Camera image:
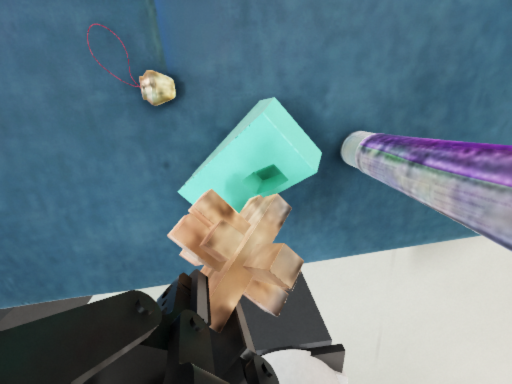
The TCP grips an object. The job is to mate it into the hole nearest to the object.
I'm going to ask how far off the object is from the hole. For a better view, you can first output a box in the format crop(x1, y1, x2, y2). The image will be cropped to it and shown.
crop(150, 130, 360, 340)
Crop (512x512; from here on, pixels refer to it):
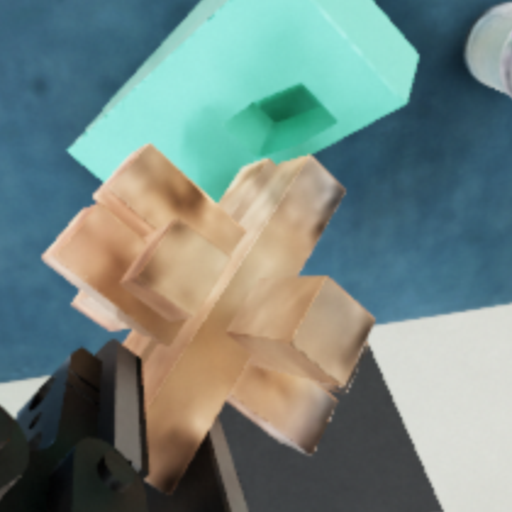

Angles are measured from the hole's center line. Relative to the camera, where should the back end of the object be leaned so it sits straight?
Toward the camera
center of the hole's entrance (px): (277, 123)
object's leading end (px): (292, 176)

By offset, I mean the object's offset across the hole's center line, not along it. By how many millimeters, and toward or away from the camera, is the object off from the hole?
6 mm away from the camera.

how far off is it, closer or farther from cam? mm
farther, 6 mm

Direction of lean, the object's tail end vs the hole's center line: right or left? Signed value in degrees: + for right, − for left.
-7

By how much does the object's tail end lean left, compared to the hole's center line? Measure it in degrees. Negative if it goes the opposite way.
7
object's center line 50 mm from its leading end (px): (181, 349)
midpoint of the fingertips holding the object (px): (132, 431)
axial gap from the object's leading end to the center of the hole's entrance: 9 mm
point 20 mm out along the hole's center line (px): (251, 174)
